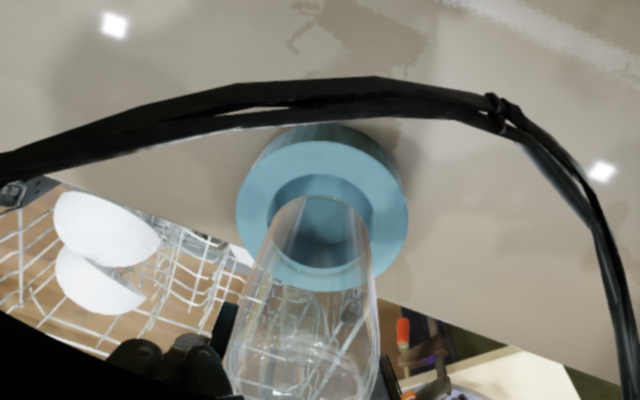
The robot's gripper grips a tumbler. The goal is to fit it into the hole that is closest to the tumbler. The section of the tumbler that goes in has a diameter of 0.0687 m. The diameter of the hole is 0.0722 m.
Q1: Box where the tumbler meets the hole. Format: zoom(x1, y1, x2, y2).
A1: zoom(160, 30, 530, 400)
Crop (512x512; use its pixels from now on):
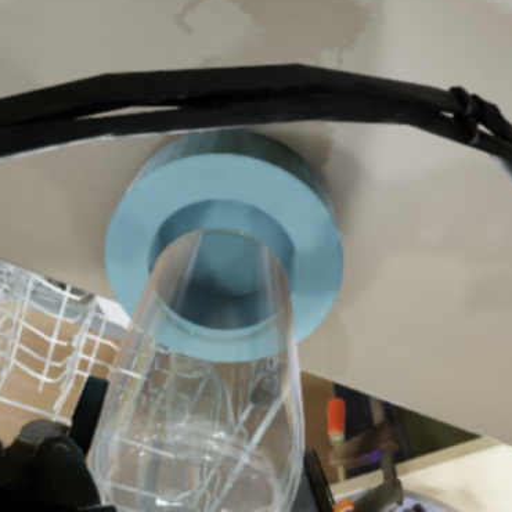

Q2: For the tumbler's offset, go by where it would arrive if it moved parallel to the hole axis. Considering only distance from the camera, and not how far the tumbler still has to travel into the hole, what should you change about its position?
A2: Move it closer to the camera

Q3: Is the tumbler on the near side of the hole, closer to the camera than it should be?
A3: No

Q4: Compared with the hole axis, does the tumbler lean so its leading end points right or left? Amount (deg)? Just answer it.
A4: left, 1 degree

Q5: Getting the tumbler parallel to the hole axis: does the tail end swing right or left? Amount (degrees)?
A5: left, 1 degree

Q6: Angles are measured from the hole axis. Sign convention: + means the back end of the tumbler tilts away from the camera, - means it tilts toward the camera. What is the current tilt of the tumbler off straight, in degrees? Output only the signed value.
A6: +3

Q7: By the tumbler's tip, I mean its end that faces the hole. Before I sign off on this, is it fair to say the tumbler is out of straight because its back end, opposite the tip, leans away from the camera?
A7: Yes
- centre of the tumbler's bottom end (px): (220, 286)
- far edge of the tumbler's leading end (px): (211, 338)
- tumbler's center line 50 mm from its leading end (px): (209, 358)
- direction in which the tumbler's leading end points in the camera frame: [0.08, -0.49, 0.87]
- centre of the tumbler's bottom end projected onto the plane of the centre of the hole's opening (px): (220, 282)
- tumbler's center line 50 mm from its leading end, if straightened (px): (209, 353)
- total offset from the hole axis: 8.2 mm
